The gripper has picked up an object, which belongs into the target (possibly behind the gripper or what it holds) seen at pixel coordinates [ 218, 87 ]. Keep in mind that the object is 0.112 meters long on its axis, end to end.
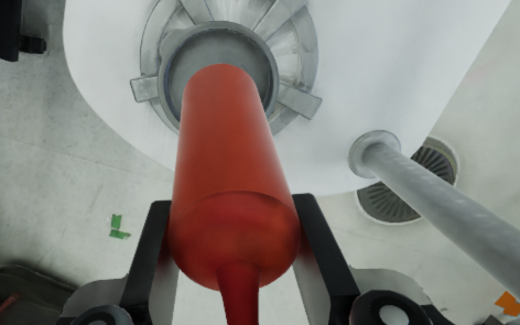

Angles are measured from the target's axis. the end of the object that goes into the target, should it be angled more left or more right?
right

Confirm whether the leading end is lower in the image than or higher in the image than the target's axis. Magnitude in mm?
0 mm

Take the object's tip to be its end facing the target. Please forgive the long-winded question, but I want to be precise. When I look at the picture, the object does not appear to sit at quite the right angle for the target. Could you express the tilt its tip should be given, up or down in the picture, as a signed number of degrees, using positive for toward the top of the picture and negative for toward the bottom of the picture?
-14°

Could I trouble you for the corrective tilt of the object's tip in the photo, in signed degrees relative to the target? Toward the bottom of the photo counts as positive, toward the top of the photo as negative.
+14°

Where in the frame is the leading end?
[220, 99]

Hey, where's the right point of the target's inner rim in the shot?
[272, 87]

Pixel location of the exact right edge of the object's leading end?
[257, 98]

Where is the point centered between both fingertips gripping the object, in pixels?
[233, 222]

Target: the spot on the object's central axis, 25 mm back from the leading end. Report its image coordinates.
[223, 127]

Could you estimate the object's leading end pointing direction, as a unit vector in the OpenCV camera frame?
[-0.02, -0.62, 0.78]

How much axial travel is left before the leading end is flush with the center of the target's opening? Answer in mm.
Can't tell exactly from nearly end-on: probably 14 to 34 mm. A side view would settle it.

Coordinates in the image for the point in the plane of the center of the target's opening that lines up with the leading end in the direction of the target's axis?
[218, 87]

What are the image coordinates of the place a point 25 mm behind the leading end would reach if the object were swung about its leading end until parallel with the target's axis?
[221, 112]
